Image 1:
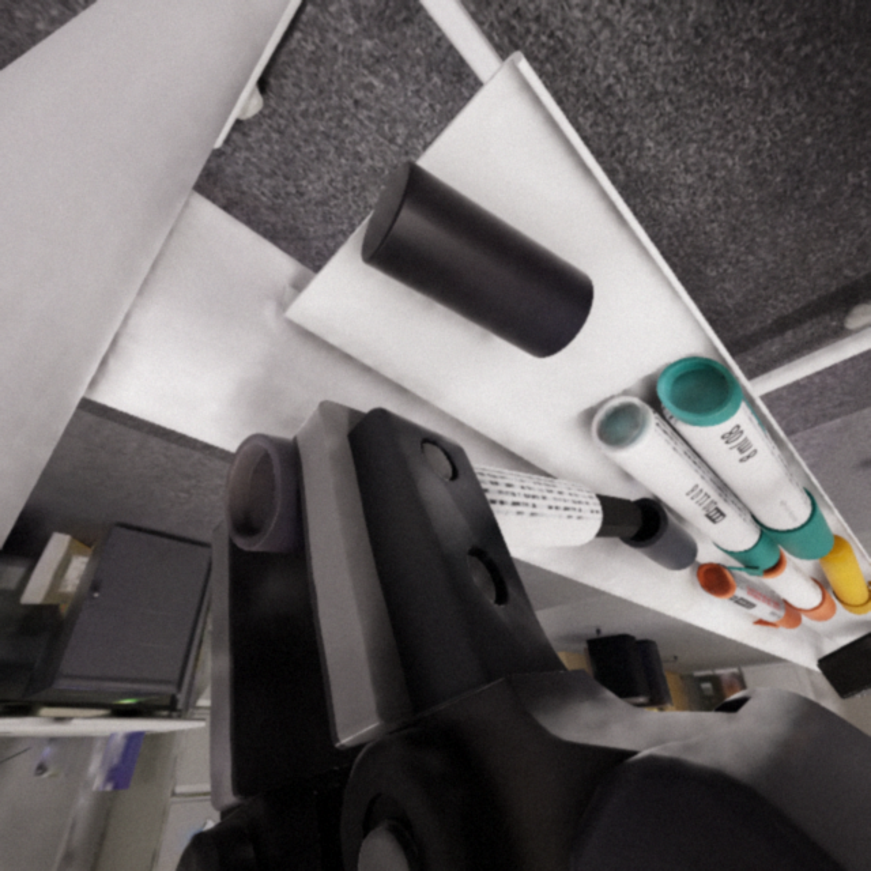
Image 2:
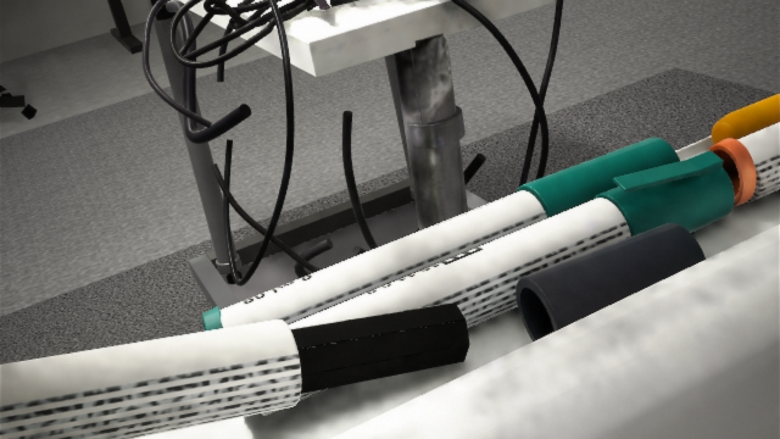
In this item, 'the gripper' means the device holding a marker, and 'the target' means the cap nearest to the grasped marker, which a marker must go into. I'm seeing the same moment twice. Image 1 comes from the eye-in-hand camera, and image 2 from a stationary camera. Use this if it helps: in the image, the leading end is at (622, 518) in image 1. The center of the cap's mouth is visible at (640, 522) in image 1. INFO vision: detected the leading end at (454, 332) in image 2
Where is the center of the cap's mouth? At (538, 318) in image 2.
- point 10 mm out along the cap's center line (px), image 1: (629, 514)
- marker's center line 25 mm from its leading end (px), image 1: (592, 515)
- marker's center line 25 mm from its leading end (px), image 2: (348, 351)
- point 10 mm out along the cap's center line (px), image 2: (500, 334)
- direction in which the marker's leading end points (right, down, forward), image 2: [0.91, -0.11, 0.40]
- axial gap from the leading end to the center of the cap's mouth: 20.5 mm
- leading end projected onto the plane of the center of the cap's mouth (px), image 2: (535, 299)
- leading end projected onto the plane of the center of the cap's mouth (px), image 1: (644, 534)
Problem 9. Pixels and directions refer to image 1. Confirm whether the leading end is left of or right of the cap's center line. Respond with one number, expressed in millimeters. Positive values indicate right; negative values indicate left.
+0.3
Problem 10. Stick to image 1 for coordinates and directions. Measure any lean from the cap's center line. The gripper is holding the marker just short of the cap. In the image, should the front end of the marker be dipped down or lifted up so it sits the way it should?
down
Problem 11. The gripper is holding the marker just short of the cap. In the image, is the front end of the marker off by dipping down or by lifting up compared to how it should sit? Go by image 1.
up
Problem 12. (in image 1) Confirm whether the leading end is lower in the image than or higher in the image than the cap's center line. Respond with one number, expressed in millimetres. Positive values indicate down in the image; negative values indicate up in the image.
+5.1
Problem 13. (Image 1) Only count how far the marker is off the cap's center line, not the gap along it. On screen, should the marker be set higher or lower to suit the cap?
higher
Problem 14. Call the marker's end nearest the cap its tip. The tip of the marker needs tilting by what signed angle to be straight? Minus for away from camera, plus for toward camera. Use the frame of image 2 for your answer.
+12°
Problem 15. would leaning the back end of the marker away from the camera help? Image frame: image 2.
yes
